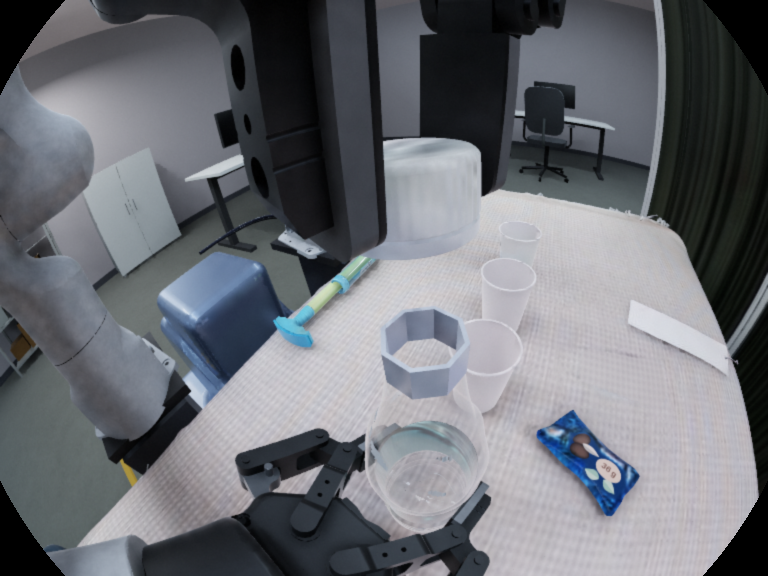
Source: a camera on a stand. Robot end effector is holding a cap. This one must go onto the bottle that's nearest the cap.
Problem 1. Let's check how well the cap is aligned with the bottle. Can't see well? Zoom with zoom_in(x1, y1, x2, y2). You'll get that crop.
zoom_in(220, 70, 600, 450)
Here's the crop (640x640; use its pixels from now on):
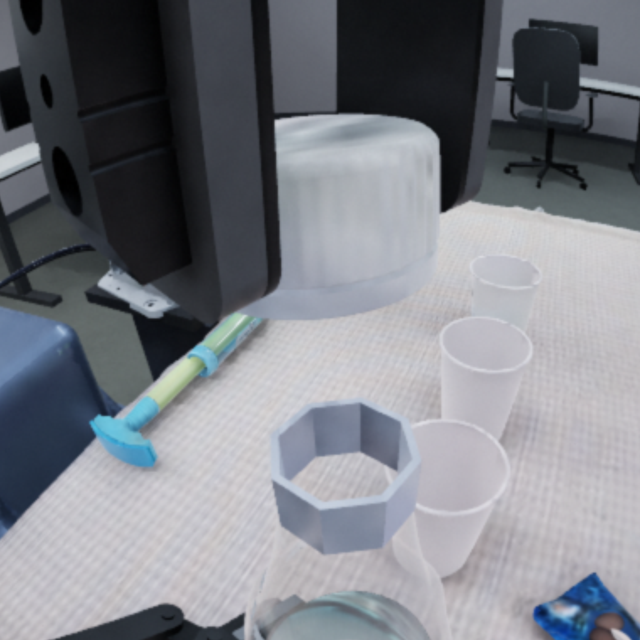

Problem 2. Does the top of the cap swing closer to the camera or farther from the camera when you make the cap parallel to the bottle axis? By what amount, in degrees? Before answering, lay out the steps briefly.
If it were straight, the cap would be seen about 65° from end-on
It's seen about 66° from end-on
Its top leans 66 - 65 = 1° farther from the camera, so its lower end points closer to the camera
So: closer, 1°

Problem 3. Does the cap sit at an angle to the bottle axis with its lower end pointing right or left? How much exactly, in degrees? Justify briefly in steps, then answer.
Lower end at (316,259)
10 mm back along its center line: (308,185)
If it were straight, that would be at (309,186)
The difference has a component of 0.3 px left
At about 8.22 px/mm, that's 0.3 / 8.22 = 0.0 mm
Its top leans asin(0.0 / 10) = 0° that way
So: 0°

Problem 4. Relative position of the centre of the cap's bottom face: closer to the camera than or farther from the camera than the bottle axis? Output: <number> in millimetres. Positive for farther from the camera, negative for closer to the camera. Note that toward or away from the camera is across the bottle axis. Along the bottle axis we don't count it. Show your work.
Lower end at (316,259), bottle at (342,447)
Gap along the axis ≈ 33.2 mm
Pushed straight on, it lands at (331,439)
Its miss has a component of 8.4 px farther from the camera
Scale that way ≈ 4.28 px/mm
Offset = 8.4 / 4.28 = 2.0 mm
So: 2.0

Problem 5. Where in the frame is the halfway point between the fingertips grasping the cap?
(315,176)

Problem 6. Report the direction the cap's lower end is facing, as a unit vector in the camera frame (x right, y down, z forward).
[0.12, 0.81, 0.58]

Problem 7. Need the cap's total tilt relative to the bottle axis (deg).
1°
